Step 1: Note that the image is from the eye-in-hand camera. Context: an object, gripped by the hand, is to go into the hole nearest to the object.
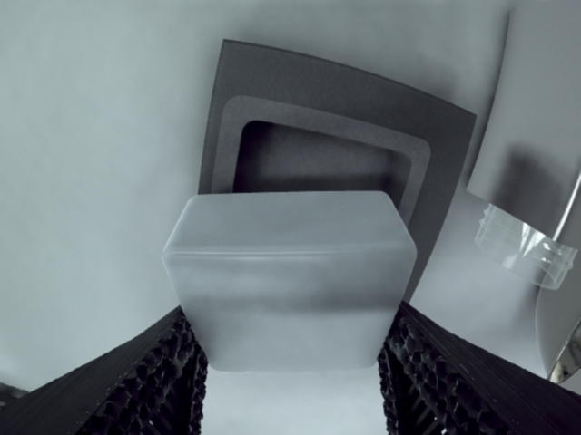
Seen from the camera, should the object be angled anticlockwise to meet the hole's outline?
No

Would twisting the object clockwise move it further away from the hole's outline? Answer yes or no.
No

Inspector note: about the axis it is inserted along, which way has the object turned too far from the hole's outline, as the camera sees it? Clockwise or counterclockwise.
counterclockwise

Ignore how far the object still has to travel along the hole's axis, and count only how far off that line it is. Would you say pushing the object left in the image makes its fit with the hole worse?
Yes

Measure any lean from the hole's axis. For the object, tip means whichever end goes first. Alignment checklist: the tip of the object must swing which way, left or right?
left

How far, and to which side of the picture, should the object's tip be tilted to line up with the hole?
10.0° to the left

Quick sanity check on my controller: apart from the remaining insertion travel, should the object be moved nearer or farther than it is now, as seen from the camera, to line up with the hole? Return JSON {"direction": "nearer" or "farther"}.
{"direction": "nearer"}

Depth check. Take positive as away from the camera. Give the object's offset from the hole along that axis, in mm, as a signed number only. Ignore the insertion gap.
+9.3

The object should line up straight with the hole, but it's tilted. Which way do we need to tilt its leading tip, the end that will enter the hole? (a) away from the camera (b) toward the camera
a

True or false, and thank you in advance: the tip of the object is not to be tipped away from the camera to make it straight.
False
